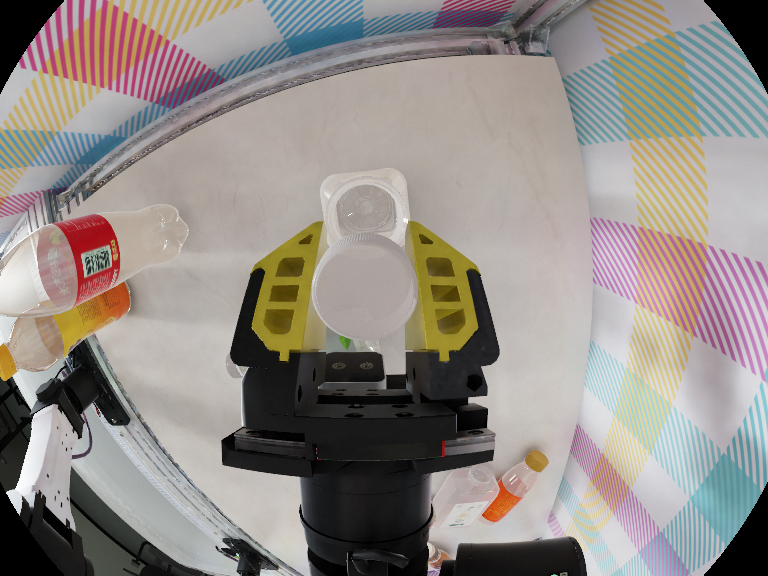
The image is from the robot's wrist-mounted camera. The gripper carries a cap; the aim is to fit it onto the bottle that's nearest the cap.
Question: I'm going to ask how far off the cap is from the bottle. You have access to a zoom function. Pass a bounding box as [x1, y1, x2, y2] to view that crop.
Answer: [200, 120, 460, 380]
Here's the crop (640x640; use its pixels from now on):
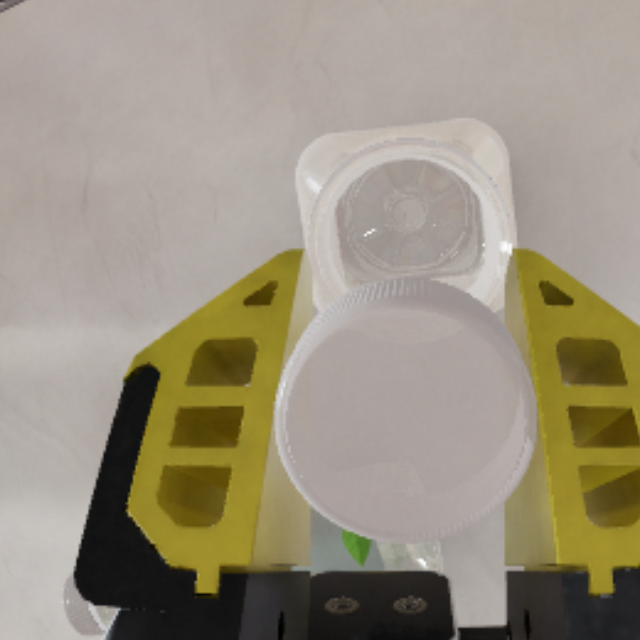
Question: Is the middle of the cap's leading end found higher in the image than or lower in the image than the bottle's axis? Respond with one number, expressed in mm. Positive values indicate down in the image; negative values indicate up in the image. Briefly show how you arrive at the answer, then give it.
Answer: Leading end at (406, 396), bottle at (409, 246)
Gap along the axis ≈ 12.1 mm
Pushed straight on, it lands at (406, 377)
Its miss has a component of 131.7 px down in the image
Scale that way ≈ 5.49 px/mm
Offset = 131.7 / 5.49 = 24.0 mm
Answer: 24.0
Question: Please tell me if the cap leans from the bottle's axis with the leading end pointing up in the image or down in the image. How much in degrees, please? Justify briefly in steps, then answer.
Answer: Leading end at (406, 396)
10 mm back along its center line: (406, 417)
If it were straight, that would be at (406, 414)
The difference has a component of 2.6 px down in the image
At about 6.17 px/mm, that's 2.6 / 6.17 = 0.4 mm
Its tail end leans asin(0.4 / 10) = 2° that way, so its leading end points up in the image
Answer: Up, 2 deg
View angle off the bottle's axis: 5 deg
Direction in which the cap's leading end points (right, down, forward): [-0.05, -0.35, 0.94]
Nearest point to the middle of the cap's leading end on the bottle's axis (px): (409, 252)
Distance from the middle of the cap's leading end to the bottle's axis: 24.0 mm
